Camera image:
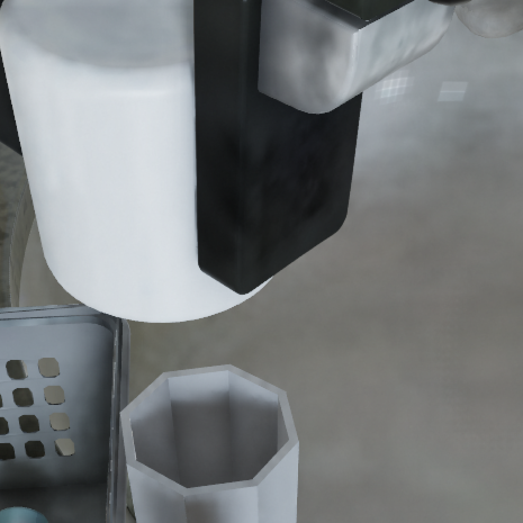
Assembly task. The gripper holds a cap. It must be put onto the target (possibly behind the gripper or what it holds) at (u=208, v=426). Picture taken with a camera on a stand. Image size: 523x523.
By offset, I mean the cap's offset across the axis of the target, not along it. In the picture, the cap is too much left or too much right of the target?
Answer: Too much left
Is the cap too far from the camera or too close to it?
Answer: Too far from the camera, by 10.5 mm.
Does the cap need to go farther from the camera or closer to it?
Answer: Closer to the camera, by 10.5 mm.
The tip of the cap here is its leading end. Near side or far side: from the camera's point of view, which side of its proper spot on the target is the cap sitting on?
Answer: Far side
